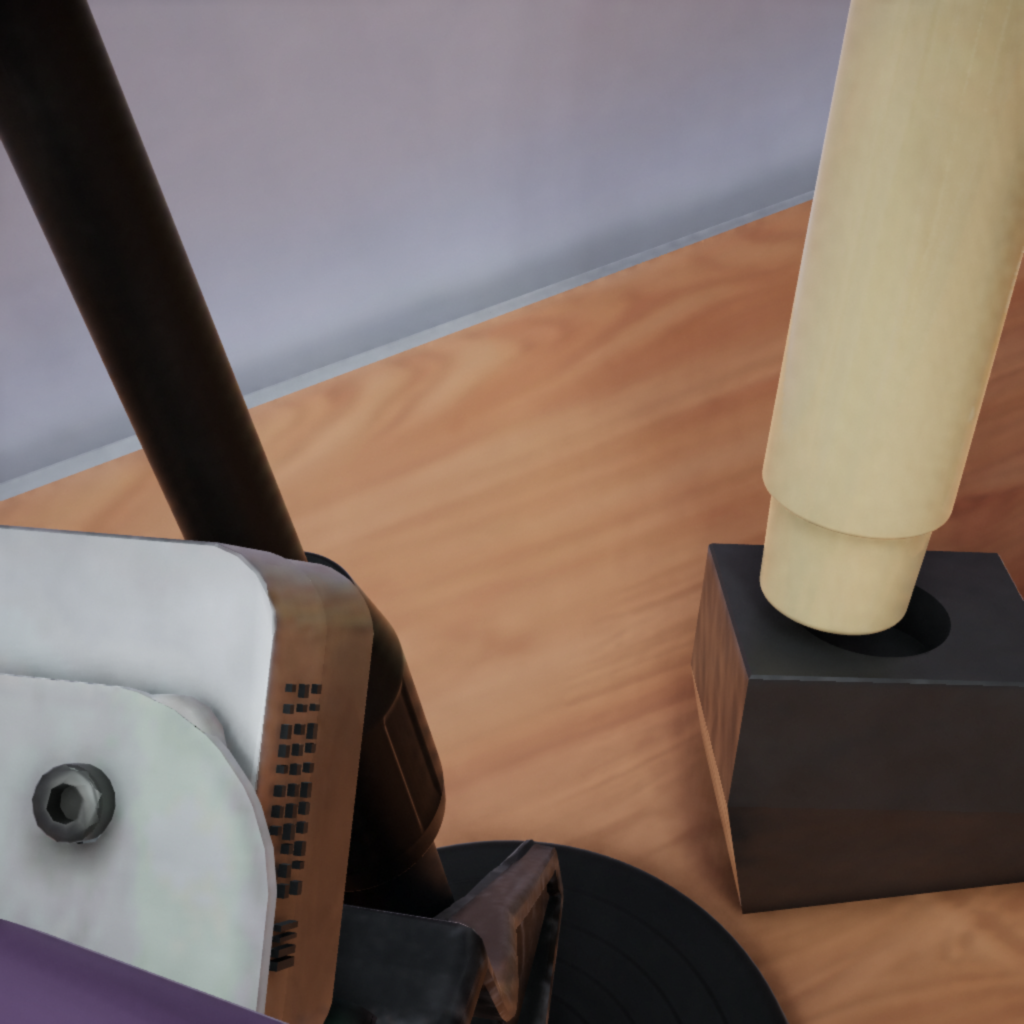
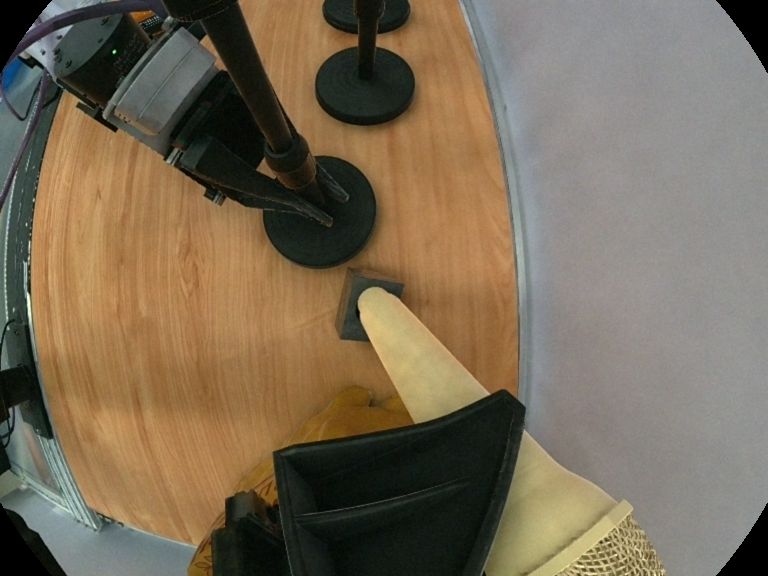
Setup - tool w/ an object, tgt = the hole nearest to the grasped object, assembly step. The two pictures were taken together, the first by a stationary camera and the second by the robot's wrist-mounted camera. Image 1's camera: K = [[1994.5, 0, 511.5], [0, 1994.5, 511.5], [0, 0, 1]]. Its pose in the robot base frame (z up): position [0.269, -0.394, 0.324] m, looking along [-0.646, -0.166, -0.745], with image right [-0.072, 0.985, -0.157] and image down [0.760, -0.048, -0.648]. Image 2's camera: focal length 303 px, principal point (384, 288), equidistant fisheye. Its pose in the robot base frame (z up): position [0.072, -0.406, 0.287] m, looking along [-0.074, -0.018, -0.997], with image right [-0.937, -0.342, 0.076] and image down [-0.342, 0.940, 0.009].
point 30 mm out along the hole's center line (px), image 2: (384, 325)
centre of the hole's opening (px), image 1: (870, 612)
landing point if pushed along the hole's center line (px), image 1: (827, 618)
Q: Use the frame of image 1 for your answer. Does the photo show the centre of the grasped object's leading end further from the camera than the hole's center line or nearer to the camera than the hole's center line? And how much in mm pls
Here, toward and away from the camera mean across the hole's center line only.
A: 4.7 mm nearer
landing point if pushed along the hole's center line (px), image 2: (371, 299)
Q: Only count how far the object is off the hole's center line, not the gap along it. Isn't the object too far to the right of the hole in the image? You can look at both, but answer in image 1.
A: No
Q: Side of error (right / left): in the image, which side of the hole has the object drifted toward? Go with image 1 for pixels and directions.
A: Left
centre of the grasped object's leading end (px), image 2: (373, 301)
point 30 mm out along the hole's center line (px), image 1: (900, 458)
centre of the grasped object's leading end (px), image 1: (831, 596)
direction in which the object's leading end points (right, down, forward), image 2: [-0.31, -0.35, 0.89]
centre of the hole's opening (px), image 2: (372, 309)
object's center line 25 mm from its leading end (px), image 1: (861, 468)
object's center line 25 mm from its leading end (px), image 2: (383, 315)
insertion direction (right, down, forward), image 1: [-0.08, 0.87, 0.49]
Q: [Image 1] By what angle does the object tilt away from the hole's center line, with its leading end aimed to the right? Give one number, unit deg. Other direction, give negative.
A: -2
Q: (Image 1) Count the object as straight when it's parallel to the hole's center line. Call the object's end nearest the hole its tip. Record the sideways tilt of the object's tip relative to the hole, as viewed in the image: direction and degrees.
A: Left, 2°
